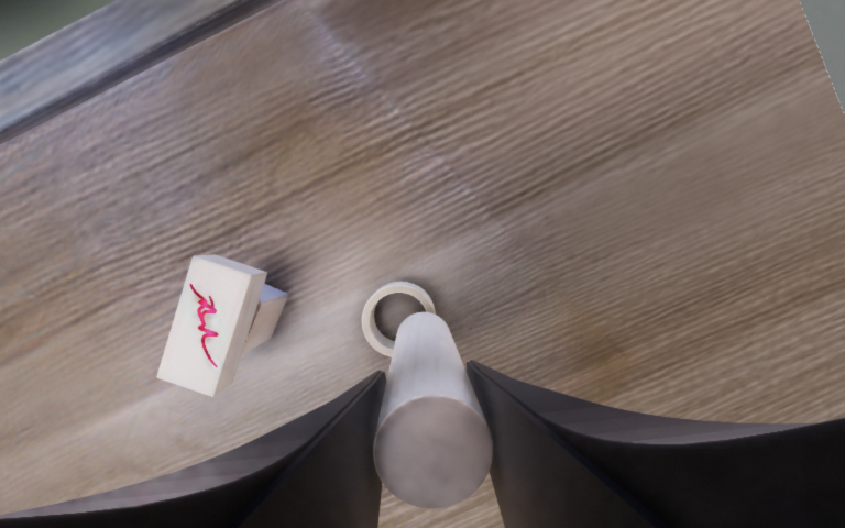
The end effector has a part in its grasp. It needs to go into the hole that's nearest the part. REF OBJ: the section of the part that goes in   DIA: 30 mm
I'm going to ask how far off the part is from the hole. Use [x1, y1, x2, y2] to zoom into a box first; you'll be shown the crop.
[300, 250, 530, 480]
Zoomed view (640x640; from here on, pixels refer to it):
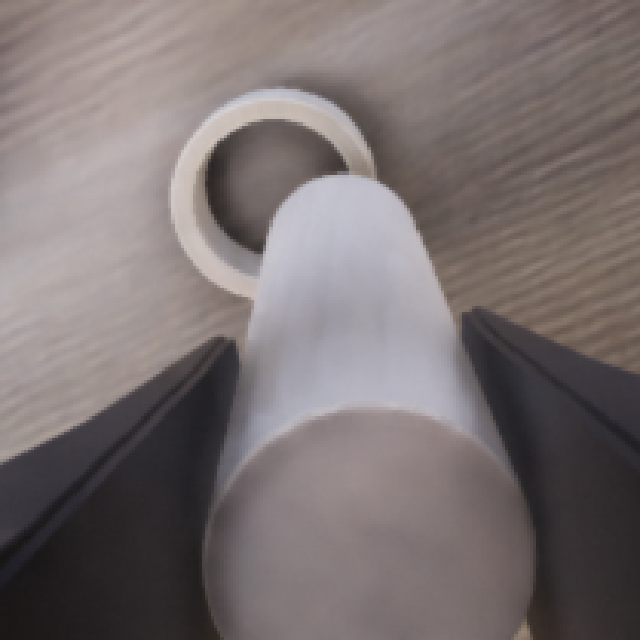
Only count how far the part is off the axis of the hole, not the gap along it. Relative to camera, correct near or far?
Near
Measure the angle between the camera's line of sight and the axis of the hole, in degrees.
15.0 degrees
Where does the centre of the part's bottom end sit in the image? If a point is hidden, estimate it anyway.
(343, 248)
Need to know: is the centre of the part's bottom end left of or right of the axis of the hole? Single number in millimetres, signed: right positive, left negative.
15
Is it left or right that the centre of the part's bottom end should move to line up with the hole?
left
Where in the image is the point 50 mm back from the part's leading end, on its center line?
(352, 361)
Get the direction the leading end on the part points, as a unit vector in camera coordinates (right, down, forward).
[-0.02, -0.06, 1.00]
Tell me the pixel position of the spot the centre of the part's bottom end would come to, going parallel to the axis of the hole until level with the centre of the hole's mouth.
(343, 242)
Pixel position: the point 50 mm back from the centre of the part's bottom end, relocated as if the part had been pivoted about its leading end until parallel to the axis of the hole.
(342, 360)
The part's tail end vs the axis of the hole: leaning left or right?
right
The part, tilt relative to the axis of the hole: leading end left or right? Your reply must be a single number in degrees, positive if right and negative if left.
-1.5
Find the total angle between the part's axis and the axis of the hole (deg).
1.5 degrees
